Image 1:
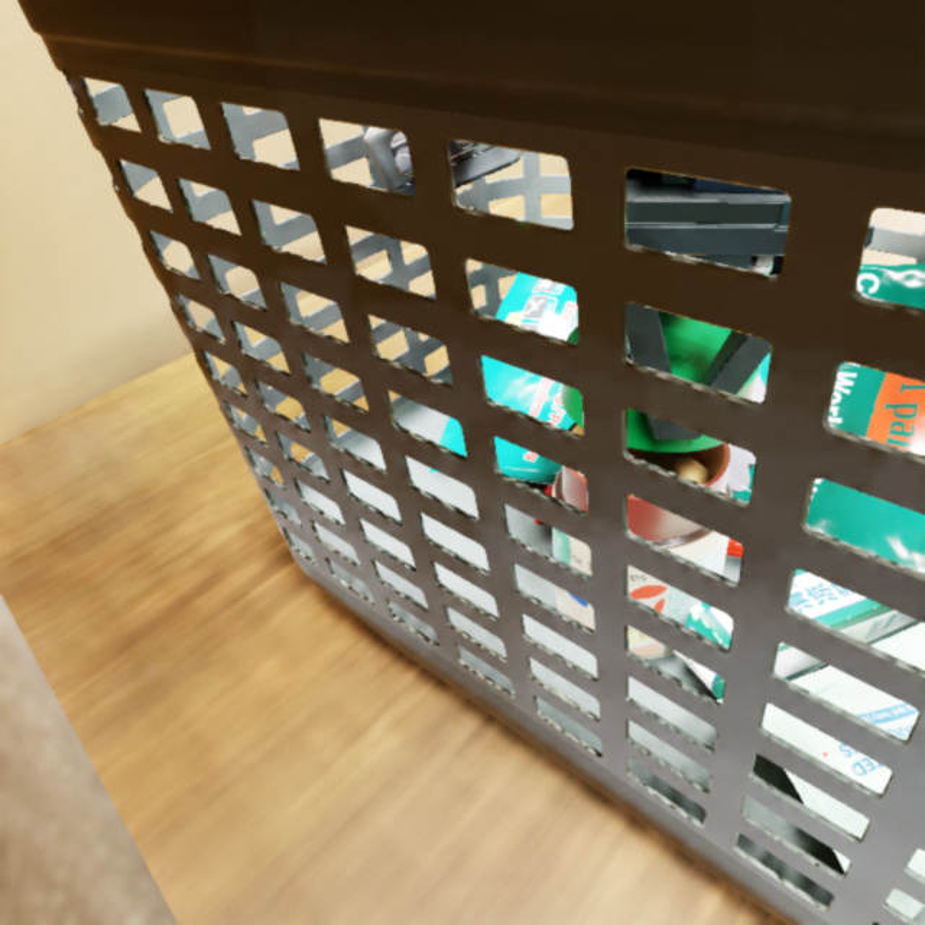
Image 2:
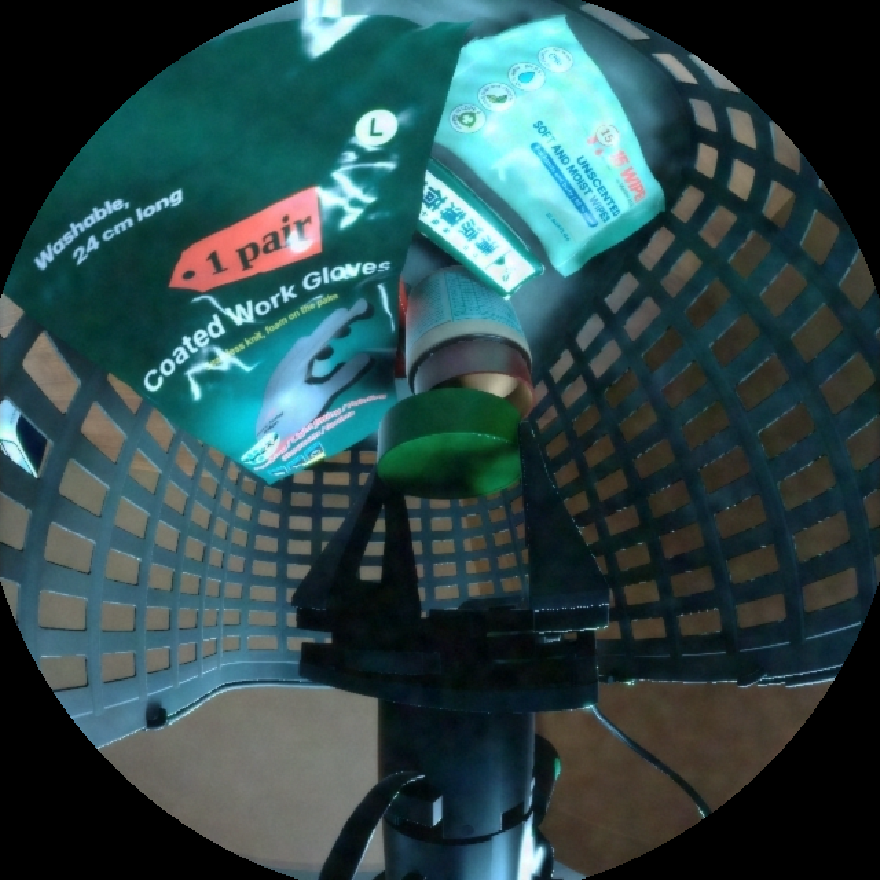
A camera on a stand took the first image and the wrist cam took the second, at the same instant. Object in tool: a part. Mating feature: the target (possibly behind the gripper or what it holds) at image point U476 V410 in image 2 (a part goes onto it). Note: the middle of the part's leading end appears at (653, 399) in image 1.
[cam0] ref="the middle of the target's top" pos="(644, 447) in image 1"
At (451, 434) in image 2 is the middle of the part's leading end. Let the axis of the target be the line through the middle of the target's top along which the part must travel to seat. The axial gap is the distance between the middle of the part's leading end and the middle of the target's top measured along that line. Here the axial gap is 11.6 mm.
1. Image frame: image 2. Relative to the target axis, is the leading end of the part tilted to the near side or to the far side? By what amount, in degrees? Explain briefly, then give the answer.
If it were straight, the part would be seen about 61° from end-on
It's seen about 58° from end-on
Its tail end leans 61 - 58 = 3° to the near side, so its leading end points to the far side
Answer: 3° to the far side
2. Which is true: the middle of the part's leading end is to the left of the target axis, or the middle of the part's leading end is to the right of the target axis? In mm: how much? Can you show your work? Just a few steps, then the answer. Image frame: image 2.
Leading end at (451, 434), target at (476, 410)
Gap along the axis ≈ 11.6 mm
Pushed straight on, it lands at (448, 413)
Its miss has a component of 28.5 px left
Scale that way ≈ 2.06 px/mm
Offset = 28.5 / 2.06 = 13.8 mm
Answer: 13.8 mm left
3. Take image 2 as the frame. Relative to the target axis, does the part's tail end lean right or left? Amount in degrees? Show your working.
Leading end at (451, 434)
20 mm back along its center line: (453, 473)
If it were straight, that would be at (455, 473)
The difference has a component of 2.3 px left
At about 2.28 px/mm, that's 2.3 / 2.28 = 1.0 mm
Its tail end leans asin(1.0 / 20) = 3° that way, so its leading end points right
Answer: 3° left
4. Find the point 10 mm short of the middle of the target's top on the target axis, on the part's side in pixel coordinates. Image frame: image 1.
(645, 424)
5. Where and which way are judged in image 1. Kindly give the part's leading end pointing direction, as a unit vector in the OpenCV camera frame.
[0.01, 0.81, 0.59]
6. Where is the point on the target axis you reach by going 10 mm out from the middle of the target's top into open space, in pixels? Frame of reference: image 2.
(480, 427)
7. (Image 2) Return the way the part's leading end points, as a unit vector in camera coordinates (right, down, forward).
[-0.03, -0.86, 0.52]
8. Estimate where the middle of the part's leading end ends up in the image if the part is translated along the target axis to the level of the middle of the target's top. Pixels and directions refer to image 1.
(651, 425)
